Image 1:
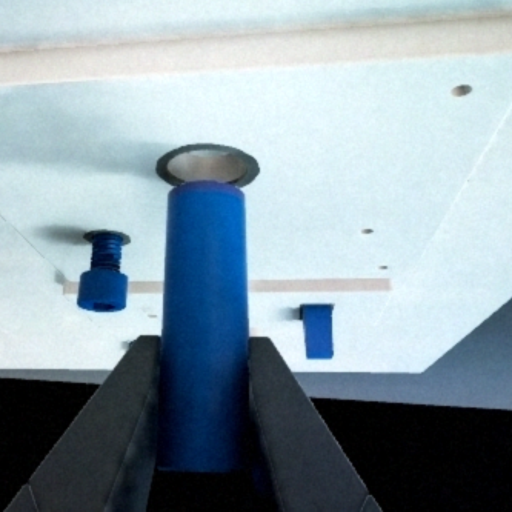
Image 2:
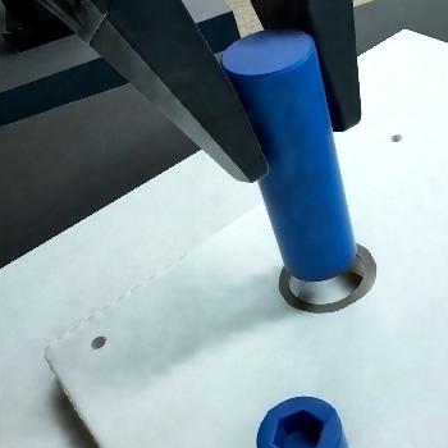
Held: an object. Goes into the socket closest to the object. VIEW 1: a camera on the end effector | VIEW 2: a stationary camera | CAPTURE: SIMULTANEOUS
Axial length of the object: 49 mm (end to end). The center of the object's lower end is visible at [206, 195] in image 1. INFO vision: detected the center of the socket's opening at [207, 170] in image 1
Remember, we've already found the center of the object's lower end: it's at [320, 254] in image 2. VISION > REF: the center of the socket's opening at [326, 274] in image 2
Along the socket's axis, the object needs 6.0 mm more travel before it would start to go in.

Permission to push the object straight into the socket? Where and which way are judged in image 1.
Yes. It's lined up and straight, so push it straight in.
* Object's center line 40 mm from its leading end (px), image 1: [204, 408]
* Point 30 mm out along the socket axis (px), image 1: [205, 313]
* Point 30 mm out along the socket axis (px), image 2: [295, 167]
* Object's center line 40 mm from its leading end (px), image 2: [278, 98]
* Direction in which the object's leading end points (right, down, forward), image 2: [0.15, 0.73, 0.67]
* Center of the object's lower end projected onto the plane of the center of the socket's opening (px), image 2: [325, 273]
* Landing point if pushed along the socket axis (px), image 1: [206, 169]
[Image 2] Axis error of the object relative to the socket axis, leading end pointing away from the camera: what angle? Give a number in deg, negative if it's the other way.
1.7
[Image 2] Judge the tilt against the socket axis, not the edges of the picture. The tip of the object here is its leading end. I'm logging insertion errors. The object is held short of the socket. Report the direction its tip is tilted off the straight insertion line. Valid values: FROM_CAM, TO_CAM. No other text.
FROM_CAM
